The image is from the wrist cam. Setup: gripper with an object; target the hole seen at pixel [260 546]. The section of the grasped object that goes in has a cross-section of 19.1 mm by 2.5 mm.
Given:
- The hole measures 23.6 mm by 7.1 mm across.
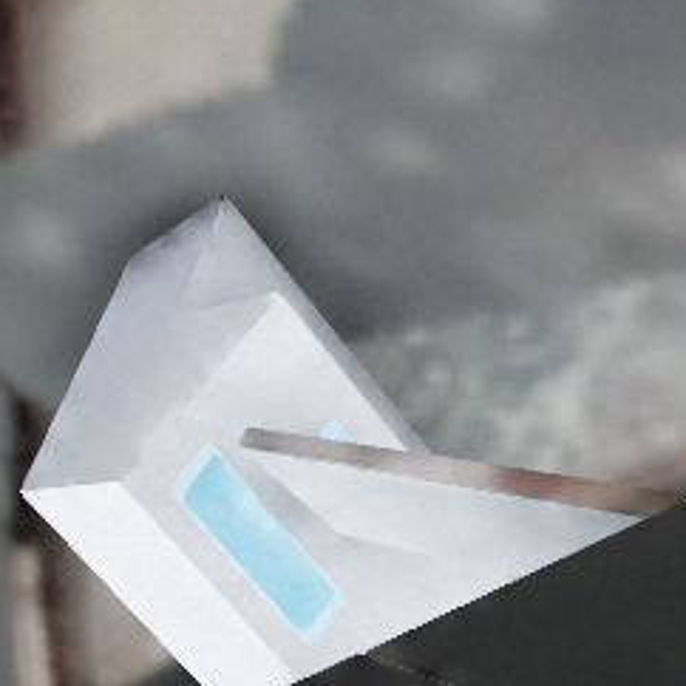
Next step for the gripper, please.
Swing the object's rear end 9.3 degrees toward the top of the picture and 3.0 degrees to the far side, pivoting on its leading end. Turn it 10.9 degrees clockwise, as seen from its rear end. Move the object 0.7 cm toward the bottom of the picture. Then slide it straight in.

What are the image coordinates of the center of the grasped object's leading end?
(290, 481)

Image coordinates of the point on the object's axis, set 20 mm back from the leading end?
(393, 503)

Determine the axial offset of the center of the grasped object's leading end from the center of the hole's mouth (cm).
0.7

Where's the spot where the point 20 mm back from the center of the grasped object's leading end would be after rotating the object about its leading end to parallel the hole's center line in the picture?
(401, 472)

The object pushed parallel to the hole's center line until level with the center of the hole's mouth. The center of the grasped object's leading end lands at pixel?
(255, 484)
